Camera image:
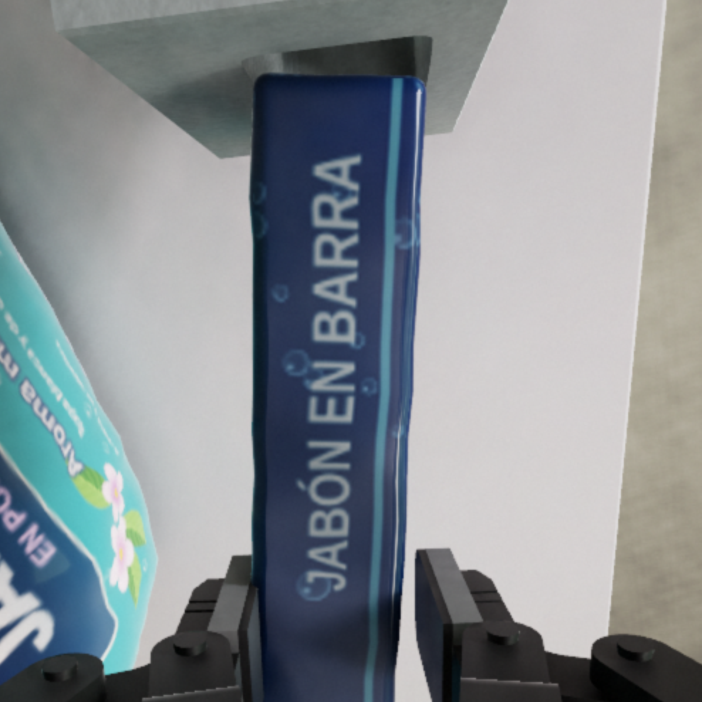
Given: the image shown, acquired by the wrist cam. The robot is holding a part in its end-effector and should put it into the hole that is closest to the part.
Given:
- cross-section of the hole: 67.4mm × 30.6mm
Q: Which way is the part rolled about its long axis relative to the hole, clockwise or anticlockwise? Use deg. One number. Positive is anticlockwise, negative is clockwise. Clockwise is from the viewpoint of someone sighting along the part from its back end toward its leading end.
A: -4

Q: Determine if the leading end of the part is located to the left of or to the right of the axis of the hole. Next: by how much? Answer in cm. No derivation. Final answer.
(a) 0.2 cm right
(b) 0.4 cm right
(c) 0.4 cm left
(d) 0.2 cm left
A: d

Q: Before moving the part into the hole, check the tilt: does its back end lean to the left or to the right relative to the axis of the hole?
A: left

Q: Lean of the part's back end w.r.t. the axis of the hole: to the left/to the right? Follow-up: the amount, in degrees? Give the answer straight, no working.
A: 7° left
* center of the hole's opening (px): (346, 98)
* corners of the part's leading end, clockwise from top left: (253, 64), (428, 70), (393, 145), (278, 141)
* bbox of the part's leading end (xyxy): [253, 64, 428, 145]
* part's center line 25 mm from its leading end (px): (334, 248)
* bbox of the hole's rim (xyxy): [237, 32, 436, 139]
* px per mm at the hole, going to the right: 5.2
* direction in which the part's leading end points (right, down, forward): [0.03, -0.97, -0.26]
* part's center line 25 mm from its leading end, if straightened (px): (349, 248)
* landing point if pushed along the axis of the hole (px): (337, 98)
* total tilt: 7°
